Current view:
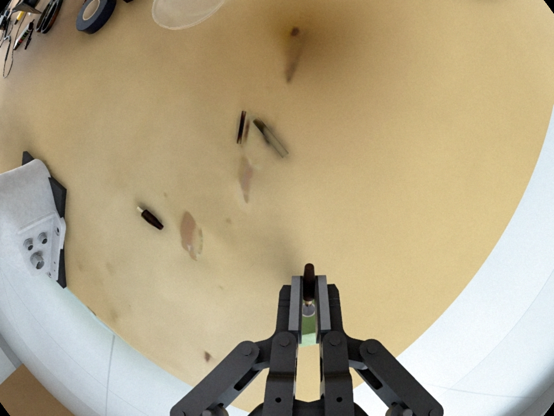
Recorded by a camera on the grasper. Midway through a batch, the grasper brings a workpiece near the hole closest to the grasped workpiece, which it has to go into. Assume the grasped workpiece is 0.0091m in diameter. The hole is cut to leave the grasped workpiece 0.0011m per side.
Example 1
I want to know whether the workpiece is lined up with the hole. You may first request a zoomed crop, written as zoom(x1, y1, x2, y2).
zoom(250, 250, 350, 350)
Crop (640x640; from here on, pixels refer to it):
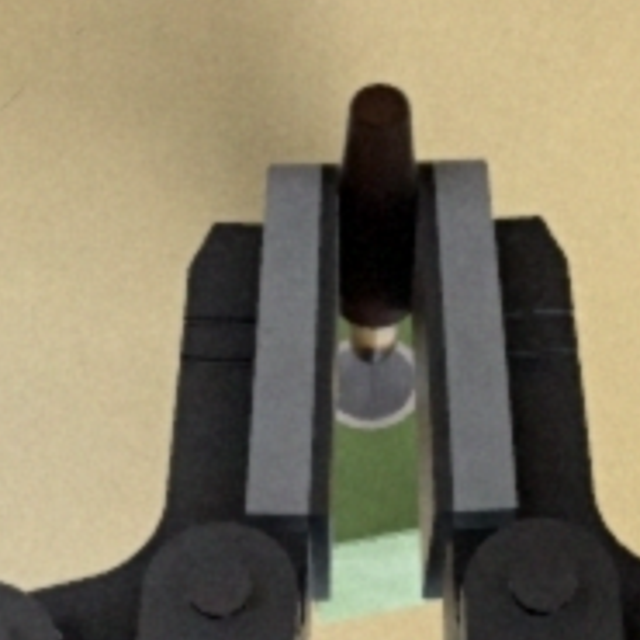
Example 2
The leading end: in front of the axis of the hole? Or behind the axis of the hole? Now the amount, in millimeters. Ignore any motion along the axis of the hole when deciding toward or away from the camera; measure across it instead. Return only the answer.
in front, 7.9 mm
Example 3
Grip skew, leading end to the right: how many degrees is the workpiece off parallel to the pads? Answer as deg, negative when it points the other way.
0
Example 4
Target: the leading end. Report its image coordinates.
[373, 344]
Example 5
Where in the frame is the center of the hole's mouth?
[370, 381]
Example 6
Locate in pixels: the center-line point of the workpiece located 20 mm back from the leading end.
[376, 247]
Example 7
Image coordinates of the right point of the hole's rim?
[415, 381]
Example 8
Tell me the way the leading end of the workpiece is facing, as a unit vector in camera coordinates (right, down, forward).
[0.09, 0.80, 0.60]
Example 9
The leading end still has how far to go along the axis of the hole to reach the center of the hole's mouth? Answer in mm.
24.1 mm
